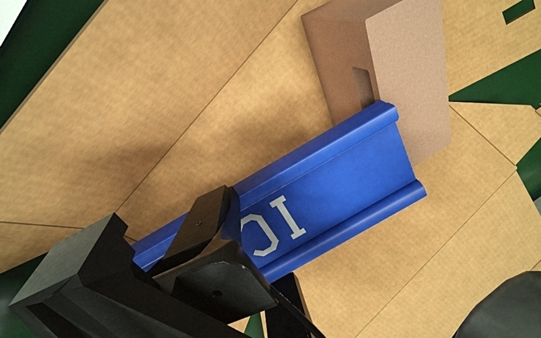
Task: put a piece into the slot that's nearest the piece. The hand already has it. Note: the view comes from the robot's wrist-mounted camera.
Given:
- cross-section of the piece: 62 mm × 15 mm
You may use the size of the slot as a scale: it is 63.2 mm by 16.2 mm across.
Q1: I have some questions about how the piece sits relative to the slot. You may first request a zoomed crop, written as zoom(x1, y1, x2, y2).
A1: zoom(211, 0, 541, 330)
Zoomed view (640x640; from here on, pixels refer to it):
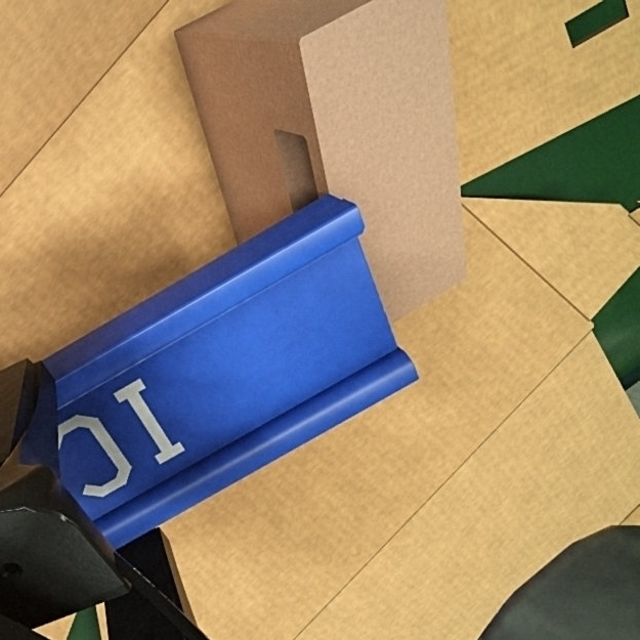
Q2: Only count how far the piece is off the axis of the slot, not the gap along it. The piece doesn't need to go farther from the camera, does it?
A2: Yes, it does.
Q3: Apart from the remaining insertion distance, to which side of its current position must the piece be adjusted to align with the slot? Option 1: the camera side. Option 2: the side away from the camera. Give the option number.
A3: 2
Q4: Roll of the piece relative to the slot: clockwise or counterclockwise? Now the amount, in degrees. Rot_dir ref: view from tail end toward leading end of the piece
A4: 6° counterclockwise
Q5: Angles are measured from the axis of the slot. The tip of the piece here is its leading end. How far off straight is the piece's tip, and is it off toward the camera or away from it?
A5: 11°, toward the camera
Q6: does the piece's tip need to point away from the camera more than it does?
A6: yes
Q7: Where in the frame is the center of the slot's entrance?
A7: [309, 223]
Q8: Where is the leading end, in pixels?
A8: [376, 289]
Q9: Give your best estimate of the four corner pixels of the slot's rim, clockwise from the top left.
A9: [272, 127], [305, 136], [342, 310], [312, 292]
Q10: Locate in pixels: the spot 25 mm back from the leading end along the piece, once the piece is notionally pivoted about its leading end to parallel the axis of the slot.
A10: [304, 333]
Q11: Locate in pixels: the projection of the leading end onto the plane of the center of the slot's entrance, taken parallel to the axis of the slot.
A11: [388, 282]
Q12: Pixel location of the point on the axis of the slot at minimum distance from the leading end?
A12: [298, 229]
